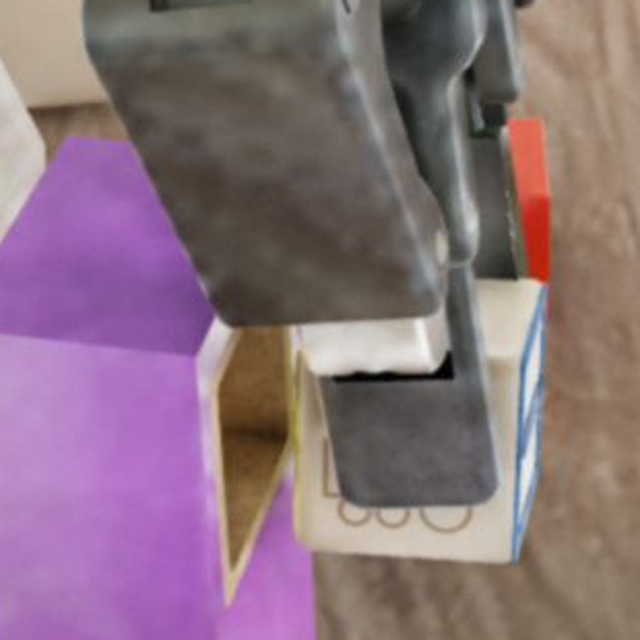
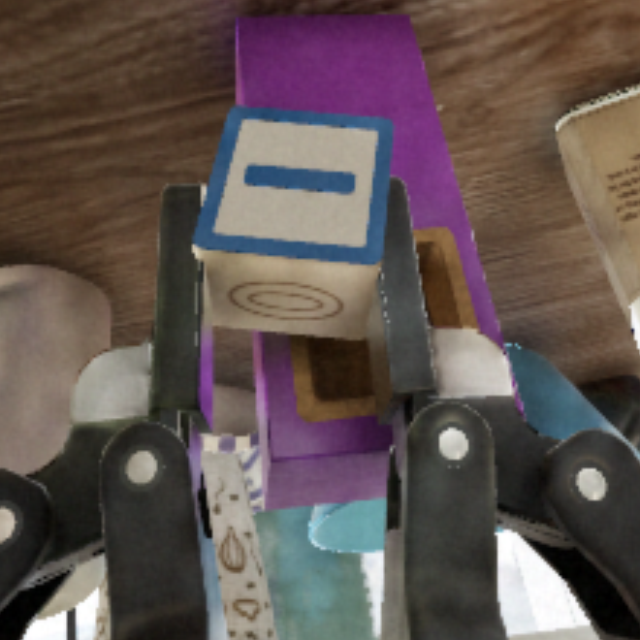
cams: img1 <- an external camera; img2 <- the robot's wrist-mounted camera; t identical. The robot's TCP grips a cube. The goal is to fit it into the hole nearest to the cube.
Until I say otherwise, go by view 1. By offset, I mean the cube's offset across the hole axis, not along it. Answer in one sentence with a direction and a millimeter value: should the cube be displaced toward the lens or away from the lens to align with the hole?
It should be displaced 18.6 mm toward the lens.
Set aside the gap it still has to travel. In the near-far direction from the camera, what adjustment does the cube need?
Move it nearer the camera.
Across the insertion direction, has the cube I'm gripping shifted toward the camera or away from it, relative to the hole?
It has shifted away from the camera.
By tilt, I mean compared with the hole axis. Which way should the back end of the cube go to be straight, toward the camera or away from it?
Toward the camera, by 3°.
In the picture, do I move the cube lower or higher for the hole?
Move it lower in the picture.
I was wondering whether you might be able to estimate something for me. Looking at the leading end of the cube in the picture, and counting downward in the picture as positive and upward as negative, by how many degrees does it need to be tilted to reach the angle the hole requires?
-2°
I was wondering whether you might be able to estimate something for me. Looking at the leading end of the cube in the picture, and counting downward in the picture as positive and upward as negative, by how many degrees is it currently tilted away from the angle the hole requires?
+2°
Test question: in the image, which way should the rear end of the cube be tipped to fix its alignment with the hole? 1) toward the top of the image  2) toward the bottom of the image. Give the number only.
2
